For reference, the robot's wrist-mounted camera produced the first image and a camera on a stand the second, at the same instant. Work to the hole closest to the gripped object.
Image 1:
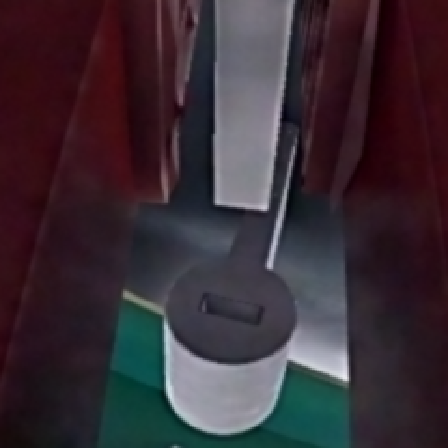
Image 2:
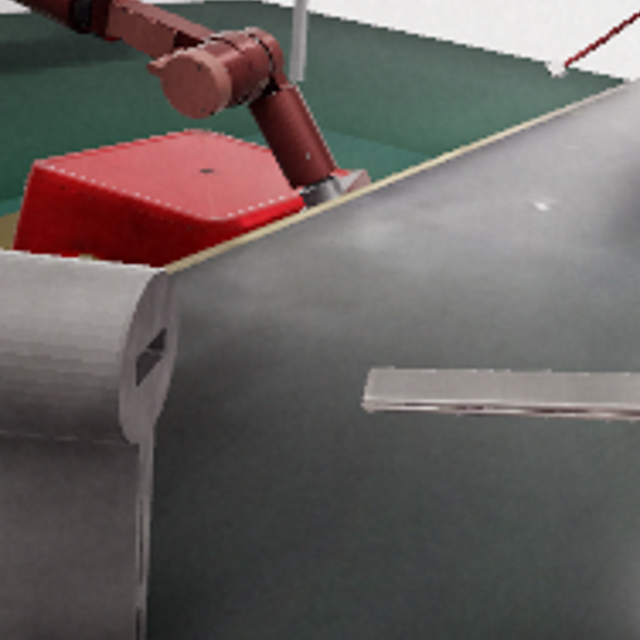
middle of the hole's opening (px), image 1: (231, 309)
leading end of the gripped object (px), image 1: (241, 202)
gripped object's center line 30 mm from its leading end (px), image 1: (252, 66)
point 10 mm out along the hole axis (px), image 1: (234, 279)
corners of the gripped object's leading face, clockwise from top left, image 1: (215, 194), (269, 200), (268, 211), (213, 204)
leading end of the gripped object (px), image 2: (366, 388)
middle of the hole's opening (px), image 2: (151, 356)
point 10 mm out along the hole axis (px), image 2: (227, 363)
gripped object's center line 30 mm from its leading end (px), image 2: (579, 396)
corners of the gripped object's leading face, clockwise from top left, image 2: (370, 366), (370, 378), (362, 412), (362, 399)
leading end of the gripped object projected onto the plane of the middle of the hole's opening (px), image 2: (152, 366)
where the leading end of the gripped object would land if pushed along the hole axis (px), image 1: (230, 300)

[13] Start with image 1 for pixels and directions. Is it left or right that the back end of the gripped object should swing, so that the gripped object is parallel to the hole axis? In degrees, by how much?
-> right, 1°

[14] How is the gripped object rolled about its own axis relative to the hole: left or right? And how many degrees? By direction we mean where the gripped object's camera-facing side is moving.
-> right, 8°

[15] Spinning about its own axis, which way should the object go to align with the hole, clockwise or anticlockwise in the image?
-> It should go clockwise.

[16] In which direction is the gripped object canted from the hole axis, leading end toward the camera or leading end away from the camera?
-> away

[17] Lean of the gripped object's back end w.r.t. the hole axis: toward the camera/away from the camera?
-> toward

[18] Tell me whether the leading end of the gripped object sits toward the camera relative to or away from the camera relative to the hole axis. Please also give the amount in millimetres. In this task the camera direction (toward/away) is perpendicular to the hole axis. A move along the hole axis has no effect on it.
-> away, 2 mm

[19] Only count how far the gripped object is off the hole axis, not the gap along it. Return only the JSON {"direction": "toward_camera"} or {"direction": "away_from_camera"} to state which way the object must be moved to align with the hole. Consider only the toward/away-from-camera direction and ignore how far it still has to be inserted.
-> {"direction": "toward_camera"}

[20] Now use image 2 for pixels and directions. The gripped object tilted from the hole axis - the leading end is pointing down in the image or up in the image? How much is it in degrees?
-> down, 4°

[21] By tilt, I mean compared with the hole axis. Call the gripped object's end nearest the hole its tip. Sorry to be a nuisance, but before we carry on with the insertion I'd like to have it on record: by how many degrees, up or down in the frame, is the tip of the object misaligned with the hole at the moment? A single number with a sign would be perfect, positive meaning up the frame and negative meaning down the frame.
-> -4°

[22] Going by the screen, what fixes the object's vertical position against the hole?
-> Bring it higher

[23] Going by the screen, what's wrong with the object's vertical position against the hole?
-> It's low
